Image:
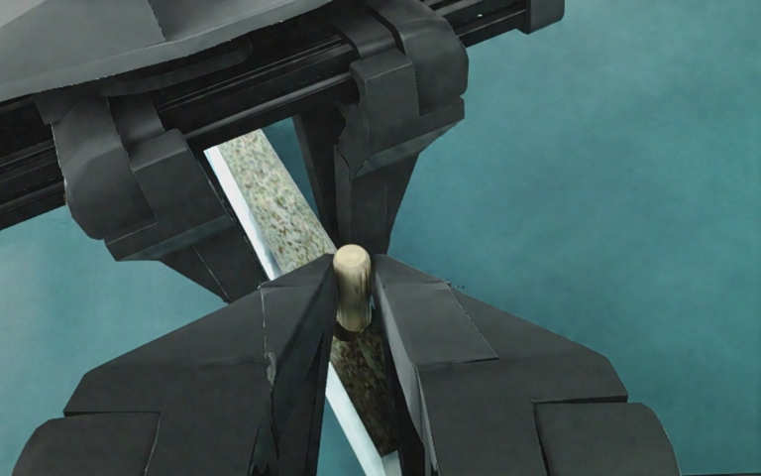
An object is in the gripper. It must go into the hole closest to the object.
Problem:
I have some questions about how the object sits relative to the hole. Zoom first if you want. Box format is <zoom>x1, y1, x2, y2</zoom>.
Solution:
<zoom>270, 200, 420, 350</zoom>
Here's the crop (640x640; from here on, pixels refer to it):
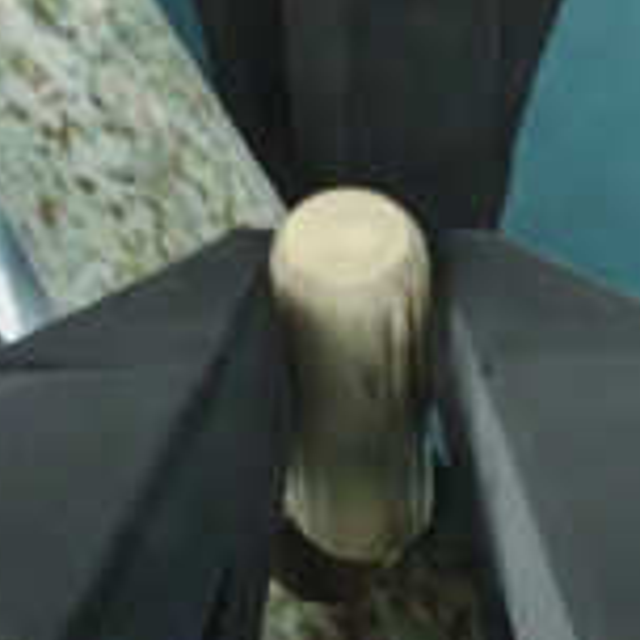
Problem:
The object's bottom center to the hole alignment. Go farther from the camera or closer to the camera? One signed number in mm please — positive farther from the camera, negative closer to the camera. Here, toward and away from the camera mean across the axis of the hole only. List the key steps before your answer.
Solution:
Bottom at (362, 517), hole at (337, 543)
Gap along the axis ≈ 1.4 mm
Pushed straight in, it lands at (366, 533)
Its miss has a component of 1.8 px farther from the camera
Scale that way ≈ 13.71 px/mm
Offset = 1.8 / 13.71 = 0.1 mm
Answer: -0.1
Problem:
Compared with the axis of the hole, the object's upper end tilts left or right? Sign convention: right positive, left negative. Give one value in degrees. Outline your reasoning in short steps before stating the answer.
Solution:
Bottom at (362, 517)
20 mm back along its center line: (351, 291)
If it were straight, that would be at (296, 270)
The difference has a component of 47.0 px right
At about 19.49 px/mm, that's 47.0 / 19.49 = 2.4 mm
Its upper end leans asin(2.4 / 20) = 7° that way, so its bottom points left
Answer: 7
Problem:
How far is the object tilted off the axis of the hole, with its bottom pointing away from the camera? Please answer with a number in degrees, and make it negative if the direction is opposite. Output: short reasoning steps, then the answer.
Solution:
If it were straight, the object would be seen about 41° from end-on
It's seen about 35° from end-on
Its upper end leans 41 - 35 = 6° closer to the camera, so its bottom points farther from the camera
Answer: 6
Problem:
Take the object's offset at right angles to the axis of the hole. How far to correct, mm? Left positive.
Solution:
1.7 mm
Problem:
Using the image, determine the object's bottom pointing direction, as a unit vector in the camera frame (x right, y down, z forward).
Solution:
[0.00, 0.66, 0.75]
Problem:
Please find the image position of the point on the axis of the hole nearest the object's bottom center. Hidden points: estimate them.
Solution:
(333, 527)
